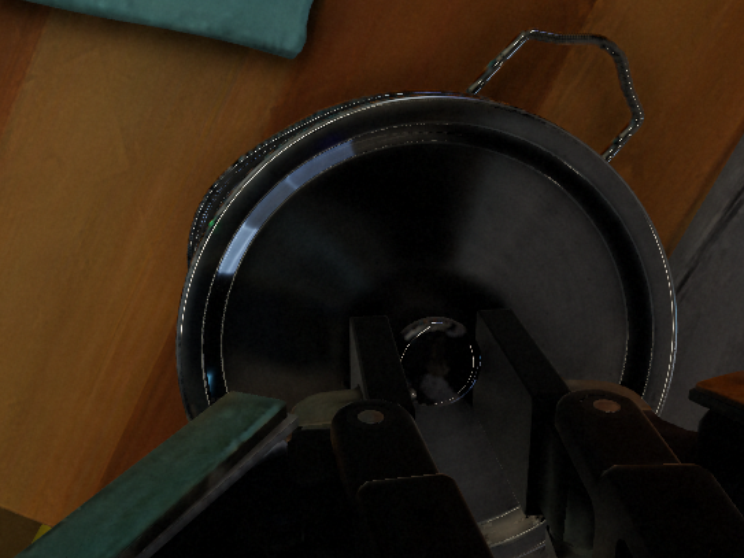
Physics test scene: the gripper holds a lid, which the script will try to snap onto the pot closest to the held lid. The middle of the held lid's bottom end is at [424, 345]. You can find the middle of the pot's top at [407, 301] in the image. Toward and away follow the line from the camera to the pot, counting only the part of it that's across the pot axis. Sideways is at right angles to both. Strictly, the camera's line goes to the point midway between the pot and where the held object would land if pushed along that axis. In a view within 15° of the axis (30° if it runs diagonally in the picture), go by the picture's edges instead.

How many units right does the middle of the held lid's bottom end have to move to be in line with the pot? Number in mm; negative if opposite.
1
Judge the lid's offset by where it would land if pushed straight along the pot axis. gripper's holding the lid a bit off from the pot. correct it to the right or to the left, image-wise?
to the right
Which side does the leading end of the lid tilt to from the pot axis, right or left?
left
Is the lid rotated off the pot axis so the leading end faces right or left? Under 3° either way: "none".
none
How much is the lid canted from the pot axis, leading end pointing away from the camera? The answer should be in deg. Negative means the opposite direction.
4
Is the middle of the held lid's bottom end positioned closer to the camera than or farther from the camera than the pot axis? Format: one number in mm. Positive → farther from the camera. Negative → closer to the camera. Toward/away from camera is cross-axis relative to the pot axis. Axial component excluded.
-1
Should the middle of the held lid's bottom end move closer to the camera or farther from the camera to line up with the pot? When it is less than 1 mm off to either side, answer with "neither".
neither
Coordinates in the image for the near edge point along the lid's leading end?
[327, 156]
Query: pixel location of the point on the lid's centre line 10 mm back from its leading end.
[434, 361]
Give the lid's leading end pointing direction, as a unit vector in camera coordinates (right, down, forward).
[-0.02, -0.19, 0.98]
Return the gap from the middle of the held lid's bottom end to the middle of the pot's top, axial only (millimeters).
27 mm
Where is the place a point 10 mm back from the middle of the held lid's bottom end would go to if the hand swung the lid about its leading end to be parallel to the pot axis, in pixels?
[434, 364]
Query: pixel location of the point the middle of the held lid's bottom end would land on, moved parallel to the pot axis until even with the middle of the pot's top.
[402, 301]
